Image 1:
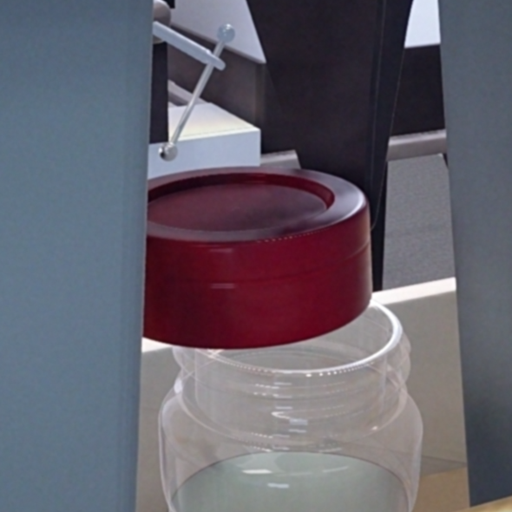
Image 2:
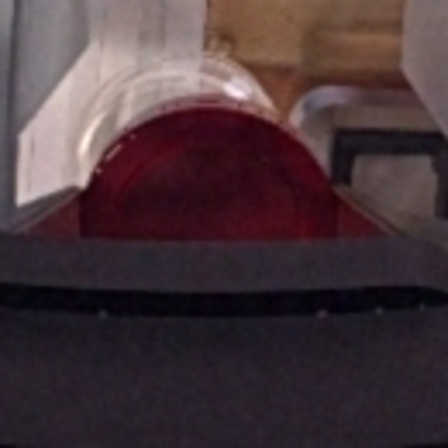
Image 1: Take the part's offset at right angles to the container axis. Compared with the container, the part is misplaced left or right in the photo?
Left
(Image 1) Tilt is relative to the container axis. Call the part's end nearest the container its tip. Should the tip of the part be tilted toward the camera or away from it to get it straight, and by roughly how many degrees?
Away from the camera, 2°
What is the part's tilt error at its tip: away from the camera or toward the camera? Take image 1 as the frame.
The tip is off by 2° toward the camera.
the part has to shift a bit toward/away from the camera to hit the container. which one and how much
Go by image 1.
toward, 2.0 mm
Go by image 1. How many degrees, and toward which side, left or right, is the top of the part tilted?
2 degrees, left
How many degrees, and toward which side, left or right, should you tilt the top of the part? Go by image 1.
2 degrees, right
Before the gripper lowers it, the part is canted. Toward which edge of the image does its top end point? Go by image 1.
Left
